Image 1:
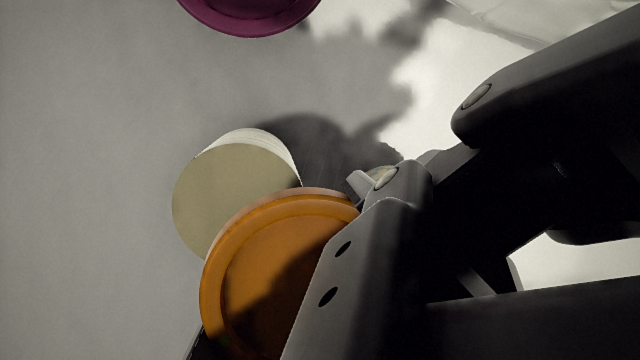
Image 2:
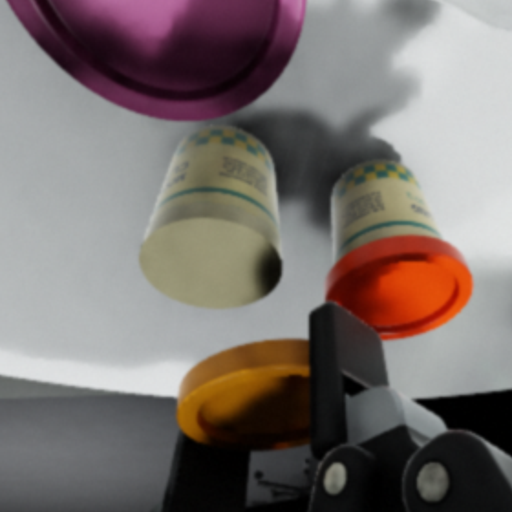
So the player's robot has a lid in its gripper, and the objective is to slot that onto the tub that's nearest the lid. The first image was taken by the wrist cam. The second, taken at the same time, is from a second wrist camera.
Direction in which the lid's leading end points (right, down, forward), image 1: [-0.15, -0.23, 0.96]
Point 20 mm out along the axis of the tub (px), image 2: (206, 323)
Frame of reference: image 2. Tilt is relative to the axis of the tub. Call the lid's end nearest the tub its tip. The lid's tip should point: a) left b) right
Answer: b
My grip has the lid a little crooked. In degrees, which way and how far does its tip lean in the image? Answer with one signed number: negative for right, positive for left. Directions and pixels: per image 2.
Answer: 4°
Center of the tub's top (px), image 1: (239, 208)
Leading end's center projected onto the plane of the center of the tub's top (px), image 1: (299, 230)
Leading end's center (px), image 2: (276, 390)
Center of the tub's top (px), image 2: (213, 269)
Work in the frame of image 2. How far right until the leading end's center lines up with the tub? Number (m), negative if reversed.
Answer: -0.0200
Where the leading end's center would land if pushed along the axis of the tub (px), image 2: (276, 281)
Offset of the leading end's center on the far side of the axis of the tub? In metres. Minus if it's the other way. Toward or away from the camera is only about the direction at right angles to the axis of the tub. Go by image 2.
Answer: 0.0047
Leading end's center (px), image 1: (304, 284)
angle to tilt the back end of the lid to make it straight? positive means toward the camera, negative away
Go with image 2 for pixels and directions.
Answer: -2°
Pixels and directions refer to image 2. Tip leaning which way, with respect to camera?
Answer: Away from the camera.
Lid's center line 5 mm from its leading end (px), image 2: (278, 407)
